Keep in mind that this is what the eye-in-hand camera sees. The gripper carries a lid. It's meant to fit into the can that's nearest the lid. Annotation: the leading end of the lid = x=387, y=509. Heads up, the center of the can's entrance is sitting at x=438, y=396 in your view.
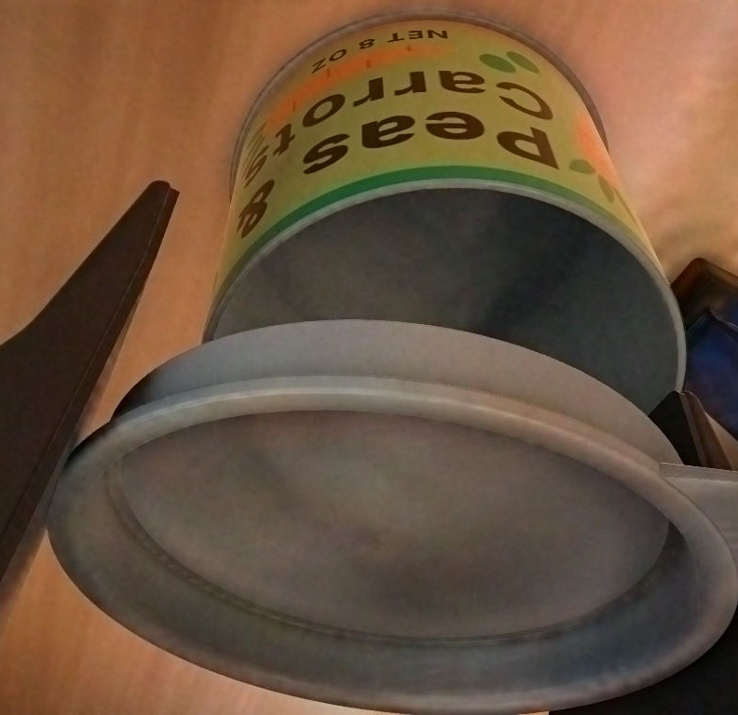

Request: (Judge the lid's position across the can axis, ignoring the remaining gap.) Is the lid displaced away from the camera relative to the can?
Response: No

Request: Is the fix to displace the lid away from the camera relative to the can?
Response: Yes

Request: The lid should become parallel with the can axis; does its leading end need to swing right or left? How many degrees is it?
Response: left, 8 degrees

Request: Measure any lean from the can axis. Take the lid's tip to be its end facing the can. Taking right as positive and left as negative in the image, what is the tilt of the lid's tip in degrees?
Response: 8°

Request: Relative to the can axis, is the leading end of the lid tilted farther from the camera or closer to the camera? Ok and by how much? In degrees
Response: closer, 12 degrees
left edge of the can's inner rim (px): x=209, y=412
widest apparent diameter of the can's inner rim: 472 px
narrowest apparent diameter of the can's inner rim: 357 px
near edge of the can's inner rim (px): x=428, y=188
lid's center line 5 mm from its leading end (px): x=382, y=552
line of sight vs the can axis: 41 degrees
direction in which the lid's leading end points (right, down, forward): [0.13, -0.77, 0.63]
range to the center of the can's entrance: 12.4 cm
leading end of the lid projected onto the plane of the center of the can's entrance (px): x=381, y=349
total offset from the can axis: 11 mm
